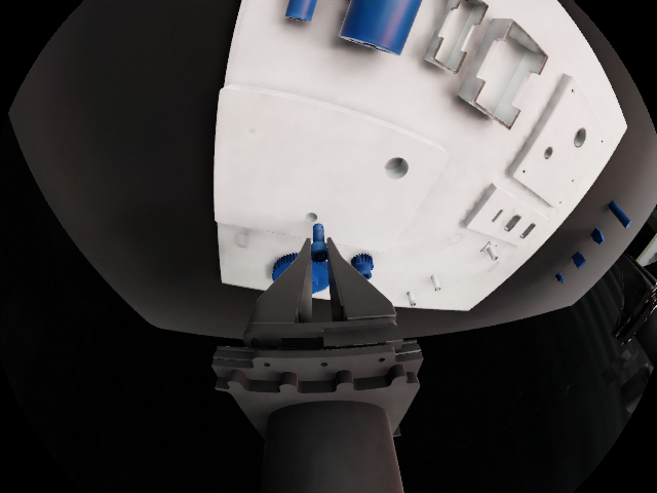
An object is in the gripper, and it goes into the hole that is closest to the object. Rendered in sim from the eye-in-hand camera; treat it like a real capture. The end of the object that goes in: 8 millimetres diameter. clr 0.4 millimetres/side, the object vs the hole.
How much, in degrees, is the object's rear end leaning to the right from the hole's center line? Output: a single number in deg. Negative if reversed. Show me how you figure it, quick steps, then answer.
Leading end at (318,227)
20 mm back along its center line: (319,247)
If it were straight, that would be at (318,247)
The difference has a component of 0.9 px to the right
At about 1.49 px/mm, that's 0.9 / 1.49 = 0.6 mm
Its rear end leans asin(0.6 / 20) = 2° that way, so its leading end points to the left
Answer: 2
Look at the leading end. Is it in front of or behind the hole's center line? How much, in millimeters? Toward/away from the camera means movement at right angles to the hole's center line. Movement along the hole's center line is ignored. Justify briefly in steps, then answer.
Leading end at (318,227), hole at (311,217)
Gap along the axis ≈ 9.2 mm
Pushed straight in, it lands at (318,219)
Its miss has a component of 1.4 px away from the viewer
Scale that way ≈ 1.01 px/mm
Offset = 1.4 / 1.01 = 1.4 mm
Answer: 1.4 mm behind
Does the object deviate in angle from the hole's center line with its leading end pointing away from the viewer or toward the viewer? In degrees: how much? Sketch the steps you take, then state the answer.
If it were straight, the object would be seen about 43° from end-on
It's seen about 42° from end-on
Its rear end leans 43 - 42 = 1° toward the viewer, so its leading end points away from the viewer
Answer: 1° away
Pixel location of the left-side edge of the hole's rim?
(305,217)
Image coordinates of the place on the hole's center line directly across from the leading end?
(310,225)
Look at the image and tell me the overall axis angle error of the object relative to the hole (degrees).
2
